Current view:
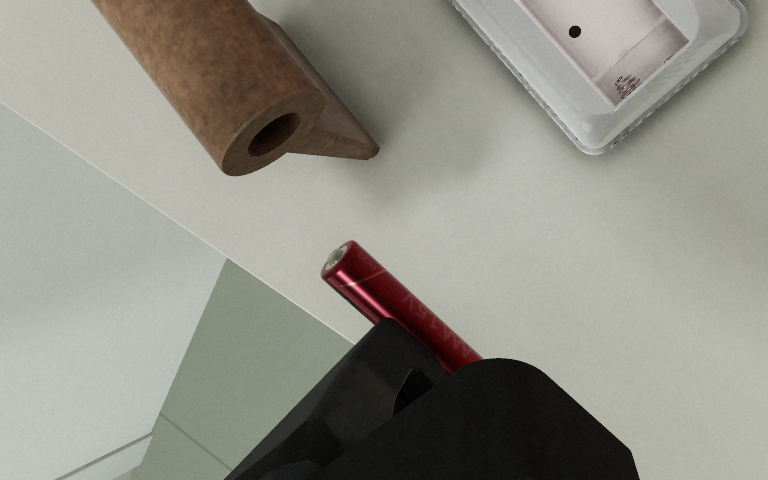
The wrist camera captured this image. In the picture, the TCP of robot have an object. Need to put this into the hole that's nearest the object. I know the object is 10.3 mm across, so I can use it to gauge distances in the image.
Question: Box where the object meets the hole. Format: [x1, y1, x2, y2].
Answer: [0, 10, 470, 480]
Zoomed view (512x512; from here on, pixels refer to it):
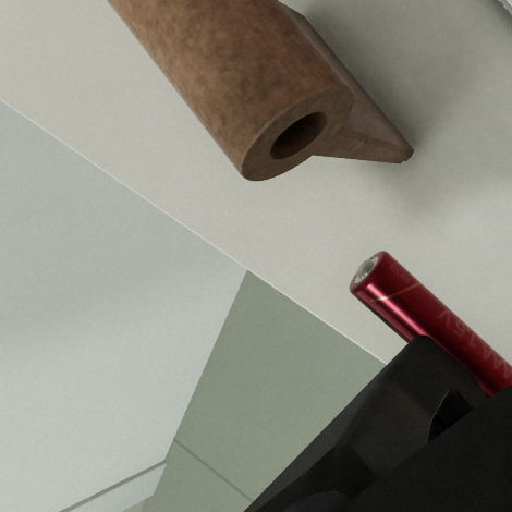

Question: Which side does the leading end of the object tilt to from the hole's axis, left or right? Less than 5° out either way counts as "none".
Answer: Left

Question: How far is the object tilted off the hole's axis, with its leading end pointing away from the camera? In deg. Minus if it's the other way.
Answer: -27

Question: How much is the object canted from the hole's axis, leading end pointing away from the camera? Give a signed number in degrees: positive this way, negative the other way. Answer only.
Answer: -27

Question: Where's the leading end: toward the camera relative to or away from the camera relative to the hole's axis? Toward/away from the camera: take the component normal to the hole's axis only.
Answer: Toward

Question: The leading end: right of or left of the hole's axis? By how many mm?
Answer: 5.9 mm left

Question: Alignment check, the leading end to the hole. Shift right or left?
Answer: Right

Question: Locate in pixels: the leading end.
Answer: (361, 265)

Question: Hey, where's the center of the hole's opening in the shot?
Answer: (299, 135)

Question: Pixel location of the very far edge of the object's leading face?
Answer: (356, 261)

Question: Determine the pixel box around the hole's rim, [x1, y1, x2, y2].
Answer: [270, 111, 327, 159]

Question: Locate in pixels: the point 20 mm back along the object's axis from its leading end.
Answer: (438, 334)

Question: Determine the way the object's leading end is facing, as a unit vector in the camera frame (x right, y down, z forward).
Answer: [-0.70, -0.65, -0.28]

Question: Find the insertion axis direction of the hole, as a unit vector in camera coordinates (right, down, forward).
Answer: [-0.62, -0.77, 0.18]

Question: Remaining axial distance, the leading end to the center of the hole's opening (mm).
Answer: 29.4 mm

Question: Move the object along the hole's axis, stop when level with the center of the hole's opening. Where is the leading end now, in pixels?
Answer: (267, 145)
